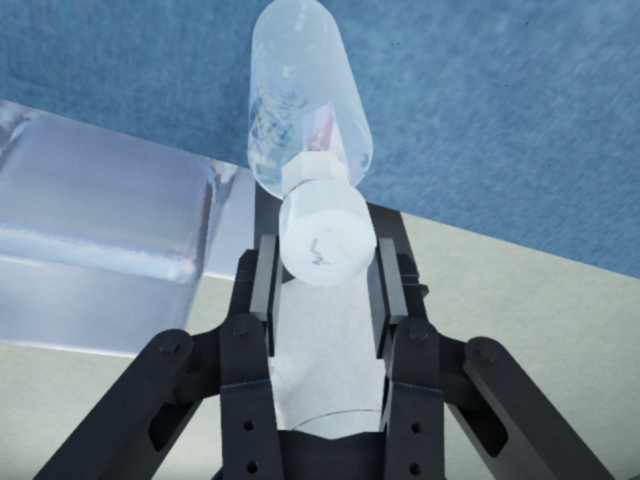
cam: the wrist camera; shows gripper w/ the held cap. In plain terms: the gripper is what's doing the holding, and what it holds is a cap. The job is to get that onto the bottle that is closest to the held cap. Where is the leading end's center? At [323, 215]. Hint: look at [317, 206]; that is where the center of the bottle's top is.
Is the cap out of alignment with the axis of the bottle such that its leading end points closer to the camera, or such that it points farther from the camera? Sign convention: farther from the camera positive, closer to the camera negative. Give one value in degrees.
7
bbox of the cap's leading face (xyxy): [279, 177, 367, 249]
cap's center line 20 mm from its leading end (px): [328, 249]
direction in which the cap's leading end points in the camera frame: [-0.08, -0.62, 0.78]
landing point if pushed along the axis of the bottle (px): [322, 206]
